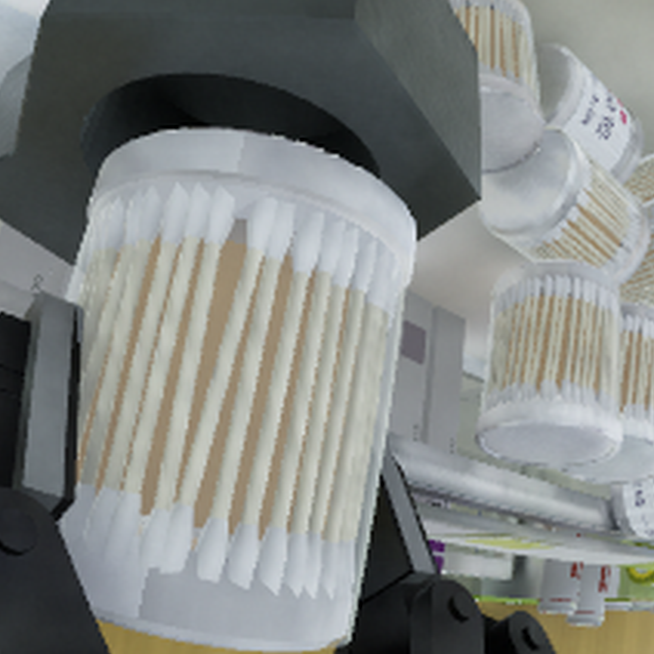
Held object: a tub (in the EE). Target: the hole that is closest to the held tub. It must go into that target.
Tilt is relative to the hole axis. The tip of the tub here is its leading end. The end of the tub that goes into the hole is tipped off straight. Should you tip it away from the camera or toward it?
away
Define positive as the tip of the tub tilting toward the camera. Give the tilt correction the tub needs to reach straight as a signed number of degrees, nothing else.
-4.5
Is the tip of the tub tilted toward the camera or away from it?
toward
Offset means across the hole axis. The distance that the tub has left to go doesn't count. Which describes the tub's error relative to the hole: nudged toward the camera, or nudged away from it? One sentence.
It's nudged toward the camera.
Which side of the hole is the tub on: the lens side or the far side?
the lens side
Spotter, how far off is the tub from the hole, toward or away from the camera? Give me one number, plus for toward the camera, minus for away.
+3 mm
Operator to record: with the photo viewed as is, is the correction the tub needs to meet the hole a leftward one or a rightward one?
Leftward
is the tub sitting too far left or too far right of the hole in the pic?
too far right
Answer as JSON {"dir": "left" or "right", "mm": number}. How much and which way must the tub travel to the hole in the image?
{"dir": "left", "mm": 7}
